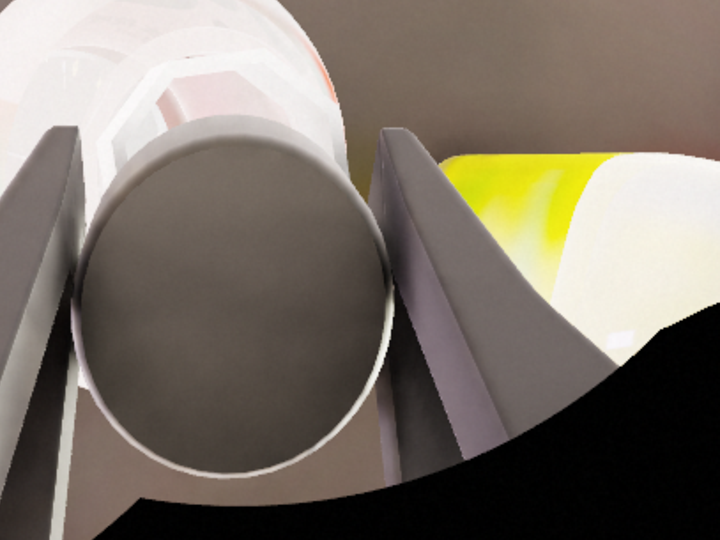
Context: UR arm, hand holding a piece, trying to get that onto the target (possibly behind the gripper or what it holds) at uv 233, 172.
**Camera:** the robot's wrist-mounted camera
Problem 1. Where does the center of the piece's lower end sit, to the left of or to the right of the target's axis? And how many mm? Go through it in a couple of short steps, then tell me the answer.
Leading end at (228, 273), target at (233, 172)
Gap along the axis ≈ 5.1 mm
Pushed straight on, it lands at (217, 268)
Its miss has a component of 16.1 px to the left
Scale that way ≈ 9.07 px/mm
Offset = 16.1 / 9.07 = 1.8 mm
Answer: 1.8 mm left

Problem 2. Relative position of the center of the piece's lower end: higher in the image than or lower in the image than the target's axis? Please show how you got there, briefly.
Leading end at (228, 273), target at (233, 172)
Gap along the axis ≈ 5.1 mm
Pushed straight on, it lands at (217, 268)
Its miss has a component of 96.1 px toward the bottom of the picture
Scale that way ≈ 9.32 px/mm
Offset = 96.1 / 9.32 = 10.3 mm
Answer: Lower

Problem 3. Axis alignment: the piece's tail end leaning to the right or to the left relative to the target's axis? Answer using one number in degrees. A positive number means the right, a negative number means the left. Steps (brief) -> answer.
Leading end at (228, 273)
10 mm back along its center line: (231, 297)
If it were straight, that would be at (252, 282)
The difference has a component of 19.8 px to the left
At about 10.2 px/mm, that's 19.8 / 10.2 = 1.9 mm
Its tail end leans asin(1.9 / 10) = 11° that way, so its leading end points to the right
Answer: -11

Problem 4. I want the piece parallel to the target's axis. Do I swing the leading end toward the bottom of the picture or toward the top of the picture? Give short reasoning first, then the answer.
Leading end at (228, 273)
10 mm back along its center line: (231, 297)
If it were straight, that would be at (252, 282)
The difference has a component of 14.9 px toward the bottom of the picture
At about 10.52 px/mm, that's 14.9 / 10.52 = 1.4 mm
Its tail end leans asin(1.4 / 10) = 8° that way, so its leading end points toward the top of the picture
Answer: Down

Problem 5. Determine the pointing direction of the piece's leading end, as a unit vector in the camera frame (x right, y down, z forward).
[-0.04, -0.13, 0.99]

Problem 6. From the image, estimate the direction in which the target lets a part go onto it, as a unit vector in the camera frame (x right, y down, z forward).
[-0.23, 0.01, 0.97]

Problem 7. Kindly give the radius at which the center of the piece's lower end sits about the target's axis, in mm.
10.5
